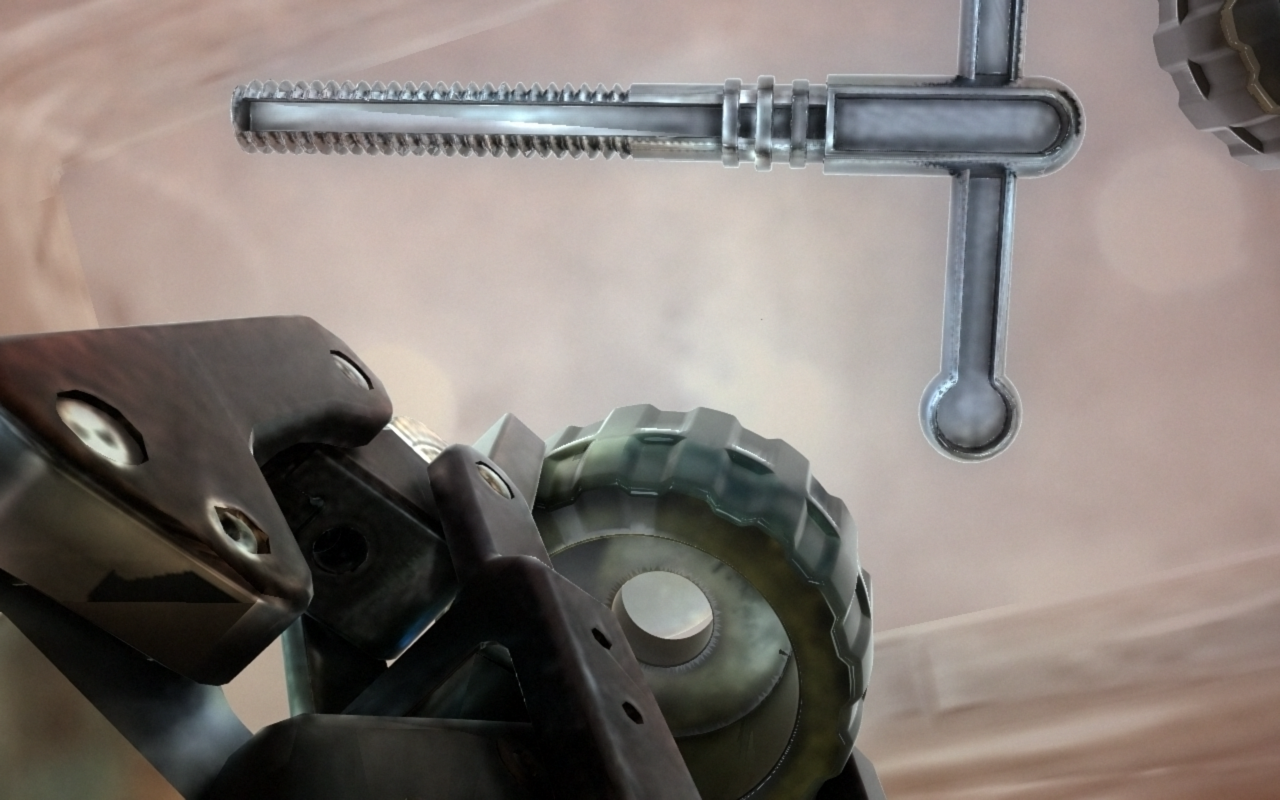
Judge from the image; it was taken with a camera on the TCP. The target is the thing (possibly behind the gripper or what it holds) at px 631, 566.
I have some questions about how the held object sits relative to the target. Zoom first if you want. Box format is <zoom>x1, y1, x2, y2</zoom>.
<zoom>360, 220, 940, 800</zoom>
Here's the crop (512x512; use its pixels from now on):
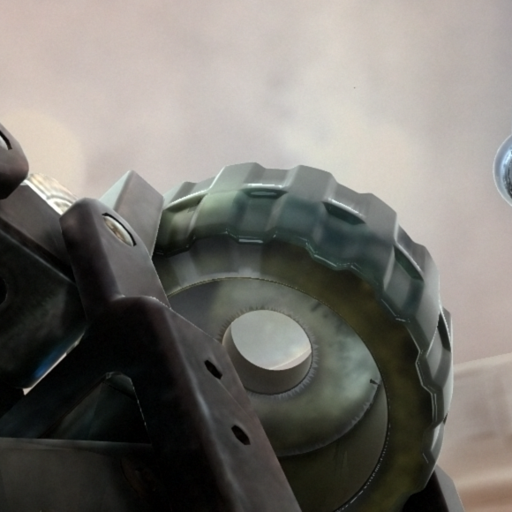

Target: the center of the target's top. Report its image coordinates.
(240, 305)

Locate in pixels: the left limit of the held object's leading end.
(106, 288)

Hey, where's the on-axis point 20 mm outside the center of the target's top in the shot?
(230, 344)

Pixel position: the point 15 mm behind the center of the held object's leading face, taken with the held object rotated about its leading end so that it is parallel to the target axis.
(269, 359)

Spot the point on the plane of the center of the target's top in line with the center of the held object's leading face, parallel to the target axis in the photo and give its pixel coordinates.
(275, 317)

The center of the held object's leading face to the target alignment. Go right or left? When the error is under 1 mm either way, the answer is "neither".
left

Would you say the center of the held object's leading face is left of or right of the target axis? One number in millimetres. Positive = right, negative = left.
6.7

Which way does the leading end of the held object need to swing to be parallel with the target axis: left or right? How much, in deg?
4.1 degrees left

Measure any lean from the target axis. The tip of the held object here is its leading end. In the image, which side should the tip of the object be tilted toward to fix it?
Left

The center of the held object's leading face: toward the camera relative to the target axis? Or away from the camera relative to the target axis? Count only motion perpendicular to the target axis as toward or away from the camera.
away

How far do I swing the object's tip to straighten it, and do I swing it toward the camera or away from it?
5.6°, away from the camera

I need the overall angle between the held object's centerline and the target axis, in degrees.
6.9
